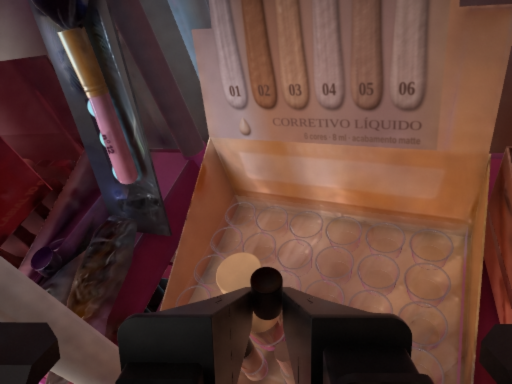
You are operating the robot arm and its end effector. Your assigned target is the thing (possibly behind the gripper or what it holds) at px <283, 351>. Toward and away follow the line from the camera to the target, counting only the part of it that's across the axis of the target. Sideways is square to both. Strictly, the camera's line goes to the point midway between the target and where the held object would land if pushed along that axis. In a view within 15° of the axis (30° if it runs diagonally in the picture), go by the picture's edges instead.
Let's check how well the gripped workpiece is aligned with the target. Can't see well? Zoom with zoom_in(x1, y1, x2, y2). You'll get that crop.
zoom_in(190, 260, 310, 380)
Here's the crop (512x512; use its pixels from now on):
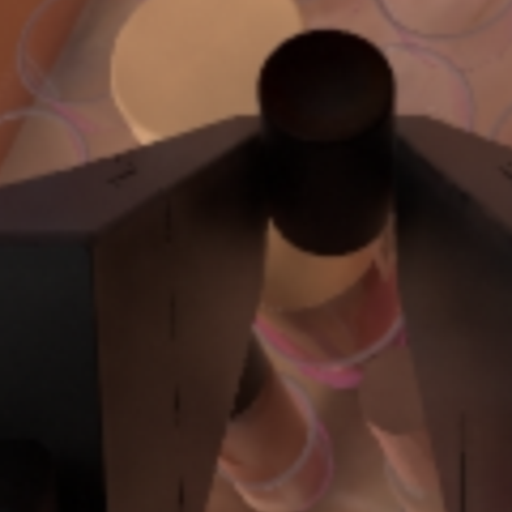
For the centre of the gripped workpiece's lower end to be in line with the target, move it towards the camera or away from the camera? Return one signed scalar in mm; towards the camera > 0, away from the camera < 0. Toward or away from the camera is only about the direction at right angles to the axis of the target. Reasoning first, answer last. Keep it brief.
Leading end at (330,201), target at (400,389)
Gap along the axis ≈ 34.7 mm
Pushed straight on, it lands at (391,326)
Its miss has a component of 59.4 px away from the camera
Scale that way ≈ 7.61 px/mm
Offset = 59.4 / 7.61 = 7.8 mm
So: 7.8
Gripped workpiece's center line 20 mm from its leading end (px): (325,99)
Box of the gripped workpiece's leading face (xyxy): [267, 146, 393, 259]
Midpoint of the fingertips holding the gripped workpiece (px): (338,146)
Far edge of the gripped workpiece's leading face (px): (305,150)
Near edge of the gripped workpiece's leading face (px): (357,254)
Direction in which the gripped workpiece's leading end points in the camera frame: [0.05, 0.75, 0.66]
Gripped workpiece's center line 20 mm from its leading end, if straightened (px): (287,112)
